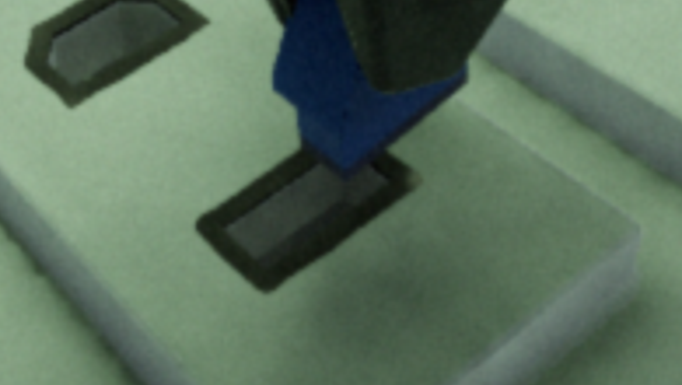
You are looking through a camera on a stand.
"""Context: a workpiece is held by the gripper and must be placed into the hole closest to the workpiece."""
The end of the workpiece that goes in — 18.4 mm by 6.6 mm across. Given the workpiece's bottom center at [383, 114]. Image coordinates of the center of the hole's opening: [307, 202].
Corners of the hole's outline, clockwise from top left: [219, 226], [344, 140], [393, 179], [265, 270]
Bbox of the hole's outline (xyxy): [219, 140, 393, 270]
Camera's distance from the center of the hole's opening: 14.8 cm
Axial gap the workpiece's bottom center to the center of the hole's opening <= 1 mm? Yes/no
No
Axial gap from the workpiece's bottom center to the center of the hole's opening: 1.26 cm
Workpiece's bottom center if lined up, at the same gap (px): [307, 129]
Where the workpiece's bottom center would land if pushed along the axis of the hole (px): [379, 188]
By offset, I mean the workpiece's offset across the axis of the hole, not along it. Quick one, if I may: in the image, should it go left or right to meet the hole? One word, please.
left
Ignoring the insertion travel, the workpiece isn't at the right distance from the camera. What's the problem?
It's too far from the camera.
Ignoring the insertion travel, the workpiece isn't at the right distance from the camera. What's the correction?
Bring it closer to the camera.
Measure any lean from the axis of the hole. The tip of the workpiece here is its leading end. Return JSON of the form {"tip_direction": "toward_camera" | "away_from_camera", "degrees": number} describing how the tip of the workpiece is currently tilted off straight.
{"tip_direction": "away_from_camera", "degrees": 5}
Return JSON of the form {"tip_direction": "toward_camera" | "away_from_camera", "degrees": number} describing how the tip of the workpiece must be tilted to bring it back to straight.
{"tip_direction": "toward_camera", "degrees": 5}
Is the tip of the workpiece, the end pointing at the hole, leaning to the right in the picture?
Yes
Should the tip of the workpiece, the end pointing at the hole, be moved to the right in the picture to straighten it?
No
